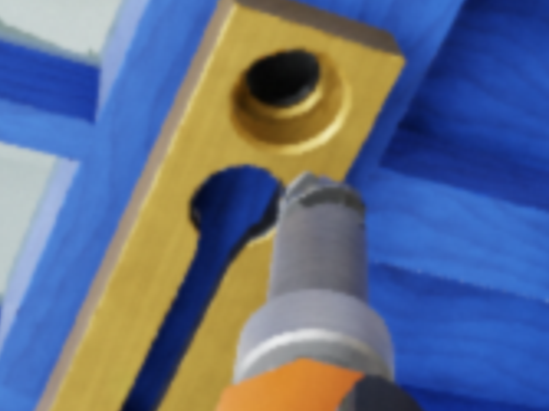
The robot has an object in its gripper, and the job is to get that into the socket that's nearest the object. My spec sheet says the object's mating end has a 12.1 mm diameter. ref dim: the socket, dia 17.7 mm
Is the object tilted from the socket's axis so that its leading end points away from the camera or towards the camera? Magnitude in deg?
away, 5 degrees
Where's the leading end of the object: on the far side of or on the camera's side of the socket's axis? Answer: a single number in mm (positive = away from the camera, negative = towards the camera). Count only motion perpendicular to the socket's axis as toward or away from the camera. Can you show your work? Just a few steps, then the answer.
Leading end at (323, 181), socket at (290, 101)
Gap along the axis ≈ 18.4 mm
Pushed straight in, it lands at (303, 111)
Its miss has a component of 13.4 px away from the camera
Scale that way ≈ 5.27 px/mm
Offset = 13.4 / 5.27 = 2.5 mm
Answer: +2.5
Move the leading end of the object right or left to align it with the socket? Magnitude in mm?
left, 1.6 mm
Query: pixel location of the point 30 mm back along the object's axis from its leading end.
(316, 339)
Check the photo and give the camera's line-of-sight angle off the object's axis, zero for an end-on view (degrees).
35 degrees
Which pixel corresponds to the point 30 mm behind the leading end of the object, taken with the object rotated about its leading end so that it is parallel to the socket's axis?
(370, 344)
